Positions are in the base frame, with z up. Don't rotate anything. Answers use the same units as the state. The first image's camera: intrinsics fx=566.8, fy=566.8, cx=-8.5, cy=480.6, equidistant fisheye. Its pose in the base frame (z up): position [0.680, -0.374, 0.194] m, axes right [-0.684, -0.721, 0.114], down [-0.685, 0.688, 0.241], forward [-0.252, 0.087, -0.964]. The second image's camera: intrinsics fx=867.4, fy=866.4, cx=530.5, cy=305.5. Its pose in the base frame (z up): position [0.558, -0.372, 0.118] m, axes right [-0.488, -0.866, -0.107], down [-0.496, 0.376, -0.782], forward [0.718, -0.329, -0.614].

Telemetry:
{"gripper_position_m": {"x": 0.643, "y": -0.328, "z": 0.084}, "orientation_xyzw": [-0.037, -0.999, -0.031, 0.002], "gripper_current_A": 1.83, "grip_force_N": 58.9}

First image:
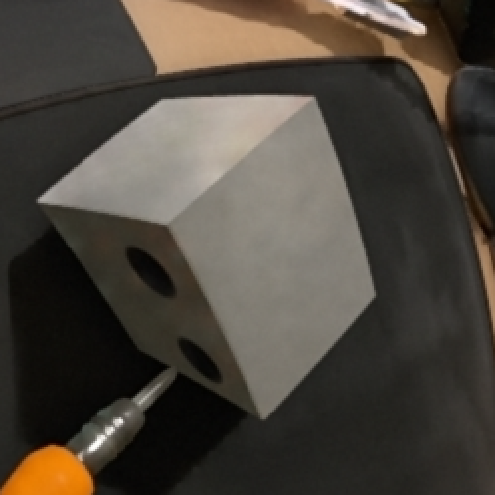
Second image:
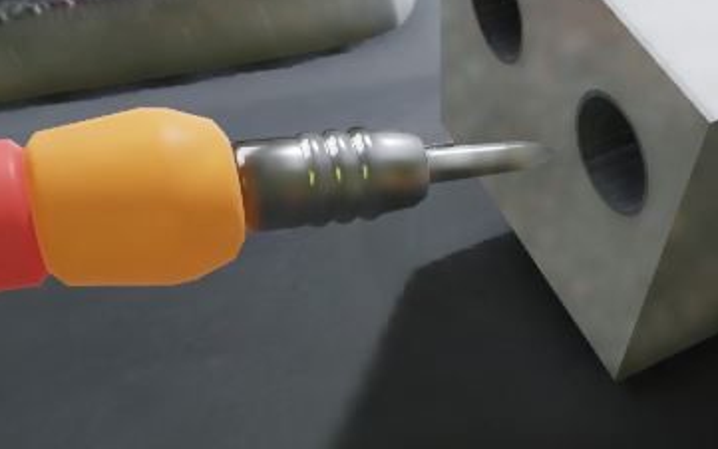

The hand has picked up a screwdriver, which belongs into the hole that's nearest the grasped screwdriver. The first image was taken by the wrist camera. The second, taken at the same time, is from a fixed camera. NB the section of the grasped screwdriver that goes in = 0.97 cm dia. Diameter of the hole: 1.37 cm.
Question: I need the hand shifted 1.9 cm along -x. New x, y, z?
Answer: {"x": 0.624, "y": -0.328, "z": 0.084}
